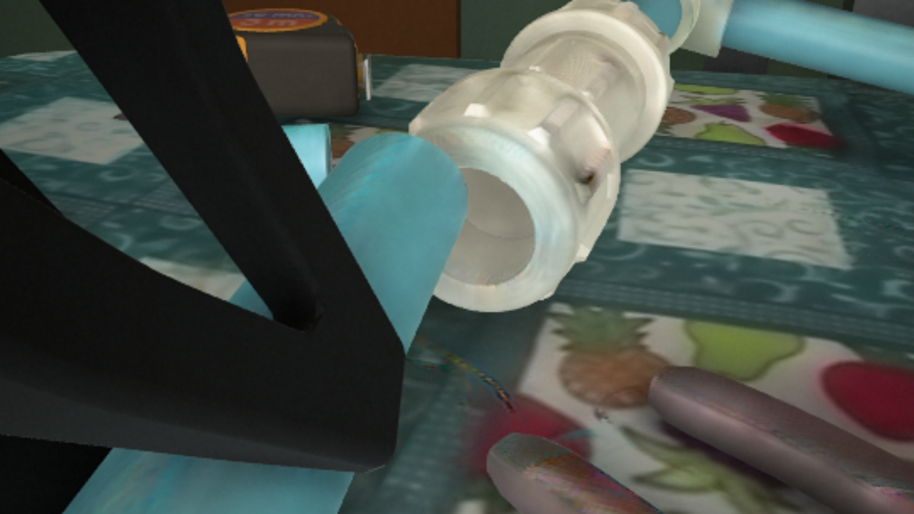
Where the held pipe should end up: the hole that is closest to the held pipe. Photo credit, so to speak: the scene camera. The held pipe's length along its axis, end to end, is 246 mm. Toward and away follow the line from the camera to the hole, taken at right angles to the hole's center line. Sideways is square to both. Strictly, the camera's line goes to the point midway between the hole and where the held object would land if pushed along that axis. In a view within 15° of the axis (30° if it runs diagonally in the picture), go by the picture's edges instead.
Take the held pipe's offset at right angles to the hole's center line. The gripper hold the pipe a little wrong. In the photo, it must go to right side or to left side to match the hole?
Right side
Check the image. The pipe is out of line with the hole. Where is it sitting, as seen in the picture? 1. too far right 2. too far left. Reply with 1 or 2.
2
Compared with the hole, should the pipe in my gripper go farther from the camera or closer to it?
It should go farther from the camera.
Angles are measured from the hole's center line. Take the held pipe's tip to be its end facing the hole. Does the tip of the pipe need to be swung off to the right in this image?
Yes.
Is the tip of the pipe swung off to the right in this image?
No.
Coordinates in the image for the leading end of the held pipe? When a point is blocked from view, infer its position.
(402, 192)
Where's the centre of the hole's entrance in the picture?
(470, 228)
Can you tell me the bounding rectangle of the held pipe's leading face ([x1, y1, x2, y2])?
[337, 129, 468, 251]
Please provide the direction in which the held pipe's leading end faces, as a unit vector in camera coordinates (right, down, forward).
[0.19, -0.55, 0.81]
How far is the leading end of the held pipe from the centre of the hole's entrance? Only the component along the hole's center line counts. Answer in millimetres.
10.0 mm
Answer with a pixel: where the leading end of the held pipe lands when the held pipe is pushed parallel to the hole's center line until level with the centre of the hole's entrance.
(428, 168)
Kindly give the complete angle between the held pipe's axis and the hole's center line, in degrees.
9°
